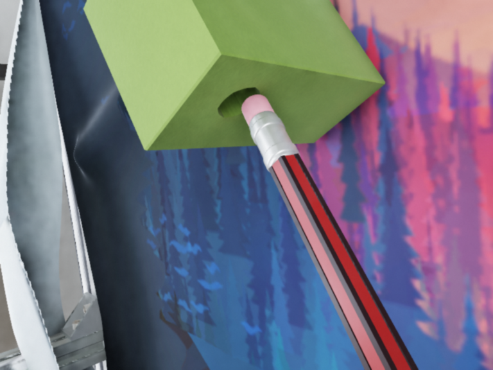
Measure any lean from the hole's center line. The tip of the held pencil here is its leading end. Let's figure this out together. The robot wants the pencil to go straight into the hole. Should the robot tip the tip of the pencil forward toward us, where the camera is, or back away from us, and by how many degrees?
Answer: Forward toward us, 20 degrees.
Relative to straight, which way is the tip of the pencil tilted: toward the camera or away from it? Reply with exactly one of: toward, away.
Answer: away
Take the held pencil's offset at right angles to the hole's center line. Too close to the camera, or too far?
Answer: Too far.
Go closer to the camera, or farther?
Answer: Closer.
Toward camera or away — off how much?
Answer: 3 mm away from the camera.
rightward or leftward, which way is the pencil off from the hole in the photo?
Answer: rightward
